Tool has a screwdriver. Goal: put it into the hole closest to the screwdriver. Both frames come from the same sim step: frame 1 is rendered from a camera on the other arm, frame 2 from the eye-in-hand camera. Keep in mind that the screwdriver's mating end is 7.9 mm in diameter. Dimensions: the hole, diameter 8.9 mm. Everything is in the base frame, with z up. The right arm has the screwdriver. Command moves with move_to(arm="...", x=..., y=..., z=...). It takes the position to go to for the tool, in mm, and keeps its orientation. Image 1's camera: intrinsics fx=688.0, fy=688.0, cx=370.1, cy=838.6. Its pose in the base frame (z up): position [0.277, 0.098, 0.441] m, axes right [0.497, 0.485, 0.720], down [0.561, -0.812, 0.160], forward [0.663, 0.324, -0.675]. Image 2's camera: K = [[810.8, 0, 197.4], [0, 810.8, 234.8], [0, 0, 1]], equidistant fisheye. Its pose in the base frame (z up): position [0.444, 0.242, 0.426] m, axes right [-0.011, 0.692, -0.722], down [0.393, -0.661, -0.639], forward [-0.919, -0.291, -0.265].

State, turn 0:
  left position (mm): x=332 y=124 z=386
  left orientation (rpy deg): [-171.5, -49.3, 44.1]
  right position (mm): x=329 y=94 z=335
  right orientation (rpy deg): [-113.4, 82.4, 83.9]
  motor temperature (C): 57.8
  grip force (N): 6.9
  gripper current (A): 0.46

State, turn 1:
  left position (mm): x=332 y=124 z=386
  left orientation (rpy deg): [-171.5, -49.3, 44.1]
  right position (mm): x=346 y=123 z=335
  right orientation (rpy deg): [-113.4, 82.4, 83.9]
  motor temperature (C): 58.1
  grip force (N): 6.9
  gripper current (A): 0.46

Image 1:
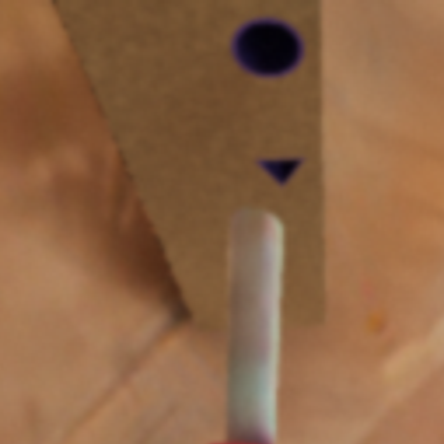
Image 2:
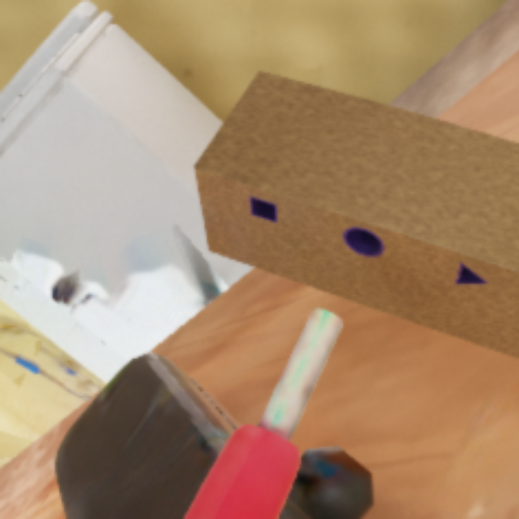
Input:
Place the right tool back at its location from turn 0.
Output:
move_to(arm="right", x=329, y=94, z=335)
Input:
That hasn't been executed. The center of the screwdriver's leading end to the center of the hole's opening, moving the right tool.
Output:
move_to(arm="right", x=333, y=139, z=337)
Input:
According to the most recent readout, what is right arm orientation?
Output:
[-113.4, 82.4, 83.9]
